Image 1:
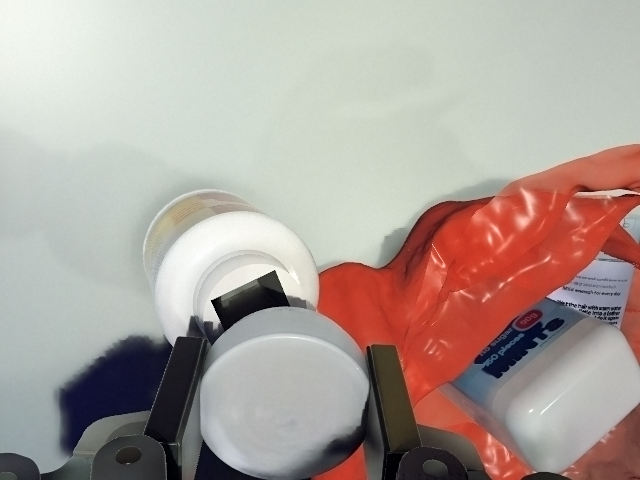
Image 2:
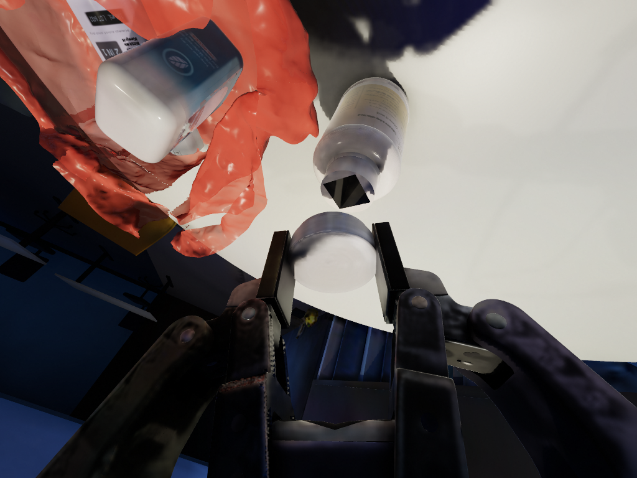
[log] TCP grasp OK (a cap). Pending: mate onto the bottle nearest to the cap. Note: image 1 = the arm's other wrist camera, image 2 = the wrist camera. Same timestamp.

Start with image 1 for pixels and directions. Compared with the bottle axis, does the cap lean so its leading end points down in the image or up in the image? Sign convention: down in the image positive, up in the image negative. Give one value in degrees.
-10

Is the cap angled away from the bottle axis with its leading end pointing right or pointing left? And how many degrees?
right, 16°

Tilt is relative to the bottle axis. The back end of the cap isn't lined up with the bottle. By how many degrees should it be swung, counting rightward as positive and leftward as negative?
+16°

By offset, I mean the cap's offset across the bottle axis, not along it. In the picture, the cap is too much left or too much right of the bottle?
Too much left

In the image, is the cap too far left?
Yes

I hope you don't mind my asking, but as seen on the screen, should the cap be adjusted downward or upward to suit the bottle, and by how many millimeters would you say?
Upward, 2.2 mm

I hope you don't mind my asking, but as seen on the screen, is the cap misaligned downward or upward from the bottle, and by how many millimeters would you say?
Downward, 2.2 mm
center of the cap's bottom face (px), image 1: (285, 372)
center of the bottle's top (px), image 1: (256, 315)
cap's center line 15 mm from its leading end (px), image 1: (285, 411)
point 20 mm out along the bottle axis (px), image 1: (273, 337)
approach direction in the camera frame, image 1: [-0.33, -0.20, 0.92]
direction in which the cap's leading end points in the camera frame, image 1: [-0.04, -0.38, 0.92]
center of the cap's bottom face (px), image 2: (332, 242)
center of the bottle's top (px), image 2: (346, 193)
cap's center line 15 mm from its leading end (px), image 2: (332, 265)
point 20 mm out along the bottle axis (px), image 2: (338, 218)
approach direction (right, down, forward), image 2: [0.29, -0.78, 0.56]
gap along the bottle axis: 37.6 mm
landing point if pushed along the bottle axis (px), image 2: (349, 190)
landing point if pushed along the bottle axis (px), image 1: (250, 322)

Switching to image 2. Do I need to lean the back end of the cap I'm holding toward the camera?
No.

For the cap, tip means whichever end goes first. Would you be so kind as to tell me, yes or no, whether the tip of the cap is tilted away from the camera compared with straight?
Yes
